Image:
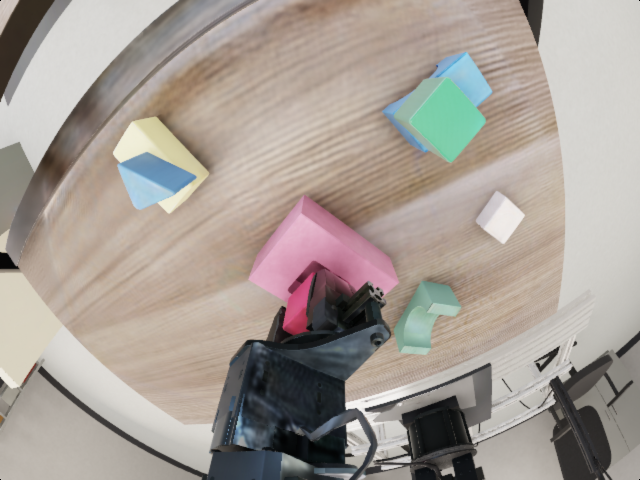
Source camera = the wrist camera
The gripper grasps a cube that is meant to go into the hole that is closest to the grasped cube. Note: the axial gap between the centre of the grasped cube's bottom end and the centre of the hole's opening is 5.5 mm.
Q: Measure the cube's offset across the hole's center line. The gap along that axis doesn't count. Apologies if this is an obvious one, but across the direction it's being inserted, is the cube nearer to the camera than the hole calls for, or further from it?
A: further
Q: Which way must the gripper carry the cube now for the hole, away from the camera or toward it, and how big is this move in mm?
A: Toward the camera, 3 mm.
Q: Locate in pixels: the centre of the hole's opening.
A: (318, 287)
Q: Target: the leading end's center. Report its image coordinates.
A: (317, 296)
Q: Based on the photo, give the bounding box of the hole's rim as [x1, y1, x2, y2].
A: [285, 259, 353, 312]
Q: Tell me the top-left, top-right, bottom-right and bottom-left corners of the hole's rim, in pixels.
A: (313, 259), (353, 285), (323, 312), (285, 290)
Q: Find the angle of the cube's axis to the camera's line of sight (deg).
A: 40
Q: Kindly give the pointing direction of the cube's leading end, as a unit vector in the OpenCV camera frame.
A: [0.02, -0.47, 0.88]
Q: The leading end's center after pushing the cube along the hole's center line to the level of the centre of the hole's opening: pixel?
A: (317, 291)
